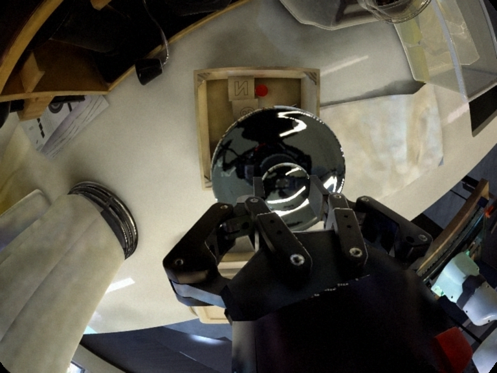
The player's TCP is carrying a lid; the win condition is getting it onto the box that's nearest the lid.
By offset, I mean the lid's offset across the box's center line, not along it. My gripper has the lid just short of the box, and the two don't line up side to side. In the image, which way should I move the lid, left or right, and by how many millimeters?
Left, 16 mm
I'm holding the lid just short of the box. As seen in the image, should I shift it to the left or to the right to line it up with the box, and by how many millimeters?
To the left, 16 mm
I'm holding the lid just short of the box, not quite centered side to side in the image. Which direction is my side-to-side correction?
Leftward.
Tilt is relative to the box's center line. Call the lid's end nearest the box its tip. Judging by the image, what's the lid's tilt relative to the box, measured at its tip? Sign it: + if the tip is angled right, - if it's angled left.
2°
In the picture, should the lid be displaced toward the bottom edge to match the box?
No
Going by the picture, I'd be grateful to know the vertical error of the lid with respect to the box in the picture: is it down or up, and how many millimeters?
Down, 40 mm
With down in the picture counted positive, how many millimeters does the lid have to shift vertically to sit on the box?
-40 mm
